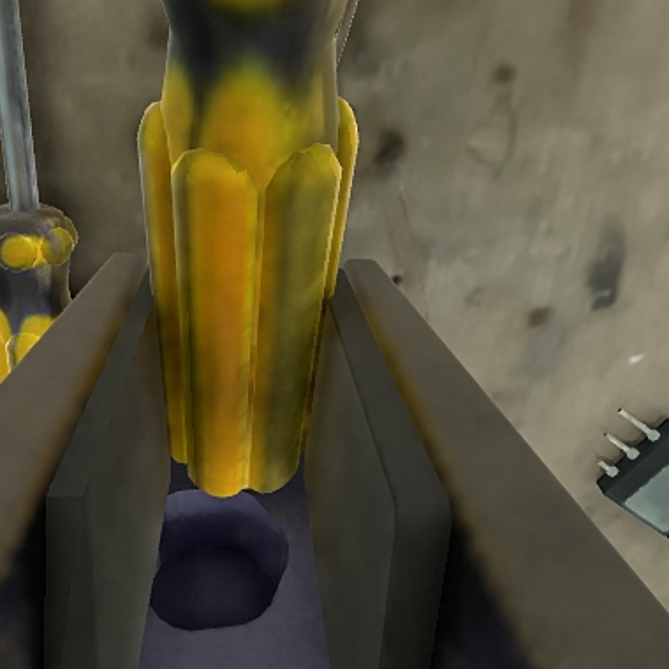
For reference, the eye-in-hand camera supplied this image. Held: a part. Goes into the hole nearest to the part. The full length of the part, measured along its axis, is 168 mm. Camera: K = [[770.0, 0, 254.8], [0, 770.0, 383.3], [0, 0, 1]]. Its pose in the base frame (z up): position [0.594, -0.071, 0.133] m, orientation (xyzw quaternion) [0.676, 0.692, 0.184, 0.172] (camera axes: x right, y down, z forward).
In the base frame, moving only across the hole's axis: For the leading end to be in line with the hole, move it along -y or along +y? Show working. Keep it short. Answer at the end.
Move right ≈ -3.7 mm, along [-0.01, 1.00, -0.03]
Move farther from the camera ≈ -13.6 mm, along [-0.36, -0.03, -0.93]
y: -3.7 × 1.0 + -13.6 × -0.03 = -3.3 mm
Answer: -y
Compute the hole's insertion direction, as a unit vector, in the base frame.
[0.93, 0.00, -0.36]
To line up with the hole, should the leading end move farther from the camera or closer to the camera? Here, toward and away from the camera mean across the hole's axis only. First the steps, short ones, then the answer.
Leading end at (237, 449), hole at (209, 554)
Gap along the axis ≈ 2.8 mm
Pushed straight in, it lands at (237, 461)
Its miss has a component of 92.3 px farther from the camera
Scale that way ≈ 6.77 px/mm
Offset = 92.3 / 6.77 = 13.6 mm
Answer: closer
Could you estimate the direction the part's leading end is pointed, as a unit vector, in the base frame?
[0.93, -0.01, -0.36]
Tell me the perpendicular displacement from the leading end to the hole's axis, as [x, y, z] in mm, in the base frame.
[4.9, -3.3, 12.8]
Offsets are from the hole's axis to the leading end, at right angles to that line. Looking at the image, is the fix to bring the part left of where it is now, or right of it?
The fix is to bring it left.
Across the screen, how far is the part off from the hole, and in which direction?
3.7 mm to the right
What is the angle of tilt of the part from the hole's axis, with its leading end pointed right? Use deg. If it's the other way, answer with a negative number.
-1
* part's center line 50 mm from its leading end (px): (249, 98)
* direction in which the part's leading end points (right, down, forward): [-0.04, 0.64, 0.77]
